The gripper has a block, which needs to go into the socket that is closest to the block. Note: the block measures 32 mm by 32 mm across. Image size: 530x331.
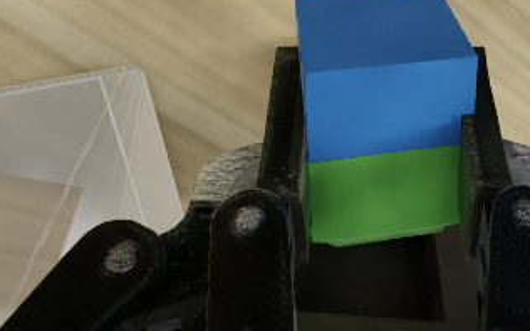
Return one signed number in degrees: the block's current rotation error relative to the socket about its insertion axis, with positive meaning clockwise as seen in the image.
-8
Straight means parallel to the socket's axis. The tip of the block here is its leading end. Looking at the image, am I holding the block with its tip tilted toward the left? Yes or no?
No
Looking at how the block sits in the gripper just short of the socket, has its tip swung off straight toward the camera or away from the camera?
Its tip has swung 2° away from the camera.
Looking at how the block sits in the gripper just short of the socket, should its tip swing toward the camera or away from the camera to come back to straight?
Its tip should swing 2° toward the camera.
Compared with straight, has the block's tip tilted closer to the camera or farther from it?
Farther from the camera.
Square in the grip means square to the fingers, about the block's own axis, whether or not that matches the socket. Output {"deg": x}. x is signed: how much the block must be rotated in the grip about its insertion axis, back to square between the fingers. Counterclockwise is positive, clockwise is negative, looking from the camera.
{"deg": -9}
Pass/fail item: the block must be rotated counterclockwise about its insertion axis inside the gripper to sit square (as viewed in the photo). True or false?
False
